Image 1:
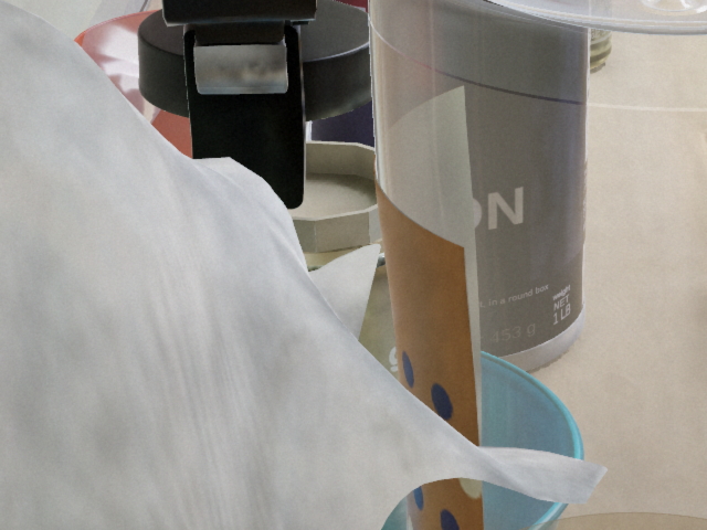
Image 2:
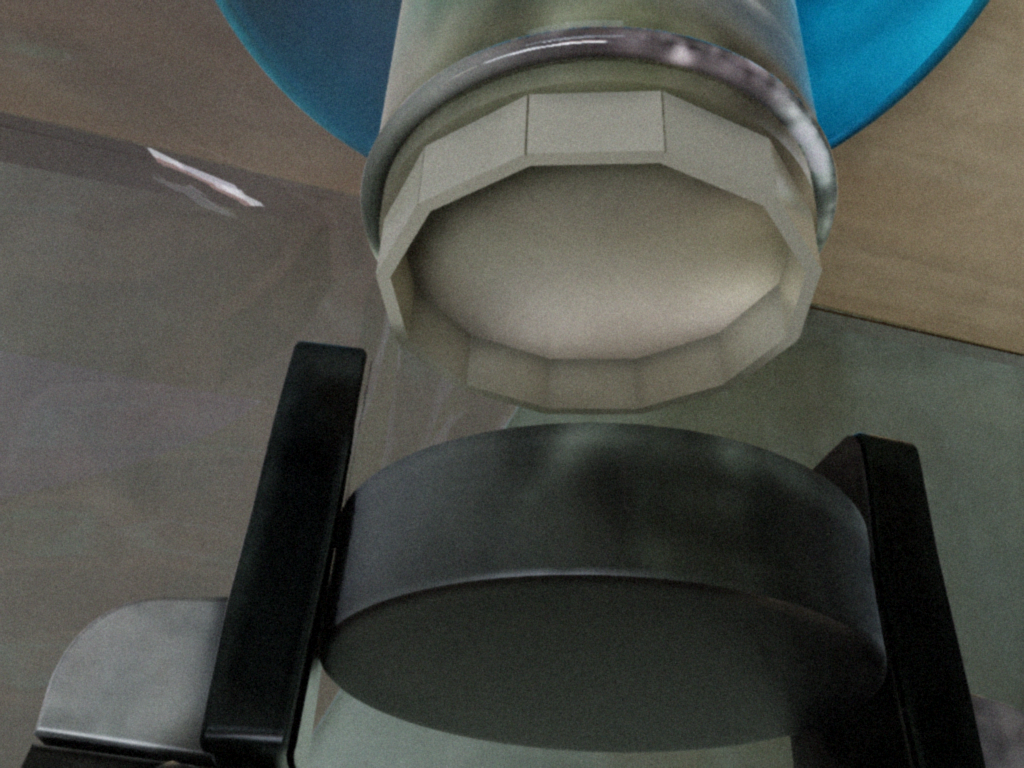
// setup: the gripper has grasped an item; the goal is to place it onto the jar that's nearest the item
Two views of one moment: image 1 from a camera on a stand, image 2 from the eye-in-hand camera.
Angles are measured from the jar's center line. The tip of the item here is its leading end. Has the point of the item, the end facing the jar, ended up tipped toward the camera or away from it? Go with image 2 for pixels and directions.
Away from it
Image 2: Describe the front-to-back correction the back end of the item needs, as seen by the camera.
Leaning away from the camera
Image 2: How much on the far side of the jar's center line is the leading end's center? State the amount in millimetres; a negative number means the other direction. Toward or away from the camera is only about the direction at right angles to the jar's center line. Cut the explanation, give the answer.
+10
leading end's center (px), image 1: (260, 84)
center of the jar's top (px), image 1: (311, 178)
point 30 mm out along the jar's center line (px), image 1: (304, 44)
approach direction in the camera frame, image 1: [0.04, 0.90, 0.43]
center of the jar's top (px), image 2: (593, 308)
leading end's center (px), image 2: (595, 558)
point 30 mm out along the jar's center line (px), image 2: (595, 595)
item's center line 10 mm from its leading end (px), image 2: (595, 660)
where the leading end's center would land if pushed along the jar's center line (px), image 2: (594, 362)
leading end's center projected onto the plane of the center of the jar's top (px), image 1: (266, 185)
